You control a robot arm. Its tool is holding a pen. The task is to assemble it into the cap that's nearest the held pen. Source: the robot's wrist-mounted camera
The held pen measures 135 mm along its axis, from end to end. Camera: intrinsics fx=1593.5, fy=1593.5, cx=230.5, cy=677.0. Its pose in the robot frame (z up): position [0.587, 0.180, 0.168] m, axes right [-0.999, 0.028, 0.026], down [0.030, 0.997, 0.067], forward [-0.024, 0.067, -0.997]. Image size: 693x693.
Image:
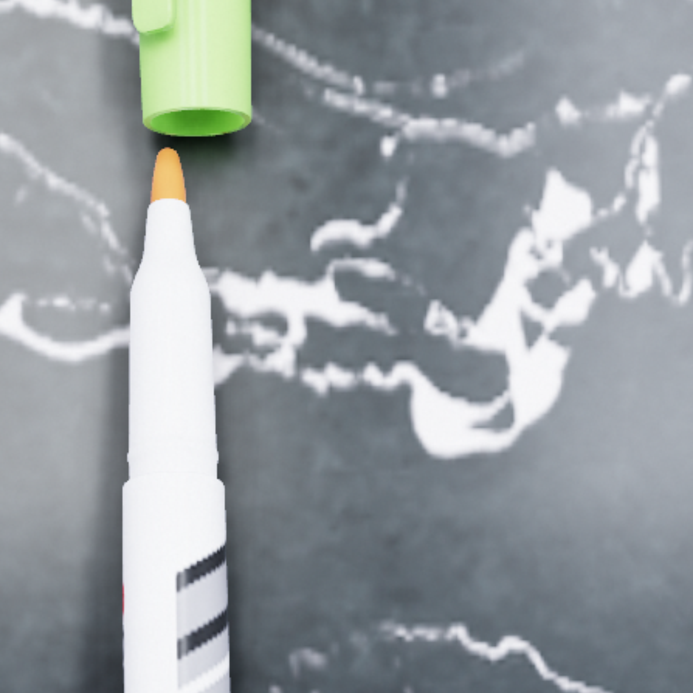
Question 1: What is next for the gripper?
Tilt the pen's tail end 16° away from the camera, pivoting on its leading end. Shift the pen 3.1 mm right and 3.1 mm towards the camera. Then push it straight in.
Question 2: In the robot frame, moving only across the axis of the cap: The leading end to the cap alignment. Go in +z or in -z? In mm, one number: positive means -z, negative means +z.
-3.1
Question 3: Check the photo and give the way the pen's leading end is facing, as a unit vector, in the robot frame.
[-0.01, -0.96, -0.27]
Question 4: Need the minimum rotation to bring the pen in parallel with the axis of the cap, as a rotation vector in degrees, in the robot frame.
[-16, 0, 1]
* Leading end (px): (167, 150)
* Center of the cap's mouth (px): (197, 122)
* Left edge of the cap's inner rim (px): (150, 123)
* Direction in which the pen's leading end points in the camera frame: [-0.02, -0.98, 0.20]
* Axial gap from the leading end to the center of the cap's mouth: 1.8 mm
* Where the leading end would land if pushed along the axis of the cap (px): (167, 131)
